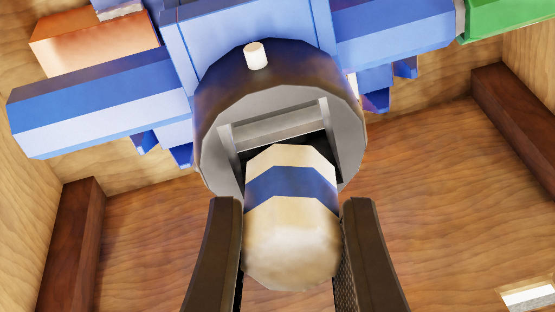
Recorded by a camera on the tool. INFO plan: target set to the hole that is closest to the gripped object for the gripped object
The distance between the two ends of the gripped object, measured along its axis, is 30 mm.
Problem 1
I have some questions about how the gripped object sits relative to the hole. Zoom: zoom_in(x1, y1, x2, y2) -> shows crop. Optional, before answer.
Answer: zoom_in(130, 10, 420, 300)
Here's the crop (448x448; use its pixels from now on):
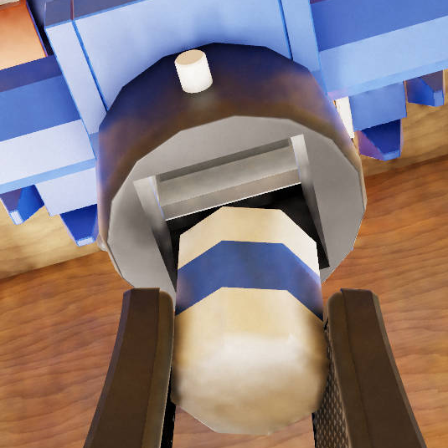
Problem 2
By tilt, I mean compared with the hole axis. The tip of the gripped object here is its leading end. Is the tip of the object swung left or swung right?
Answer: It's swung right.
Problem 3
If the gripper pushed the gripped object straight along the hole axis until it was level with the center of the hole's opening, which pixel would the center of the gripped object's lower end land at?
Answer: [241, 234]
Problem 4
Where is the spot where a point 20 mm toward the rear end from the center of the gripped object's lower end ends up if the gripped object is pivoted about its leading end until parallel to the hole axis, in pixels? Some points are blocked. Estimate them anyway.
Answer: [268, 339]
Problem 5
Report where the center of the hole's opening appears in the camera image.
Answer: [237, 226]
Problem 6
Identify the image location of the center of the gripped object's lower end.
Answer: [245, 251]
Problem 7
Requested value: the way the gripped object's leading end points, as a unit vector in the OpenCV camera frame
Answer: [0.00, -0.64, 0.76]
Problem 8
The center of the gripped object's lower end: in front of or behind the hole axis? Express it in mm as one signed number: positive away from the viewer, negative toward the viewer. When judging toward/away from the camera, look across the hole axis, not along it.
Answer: 1.8
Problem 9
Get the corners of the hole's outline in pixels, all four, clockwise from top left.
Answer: [131, 181], [303, 133], [330, 267], [181, 308]
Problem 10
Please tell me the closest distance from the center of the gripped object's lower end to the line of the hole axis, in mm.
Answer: 1.8
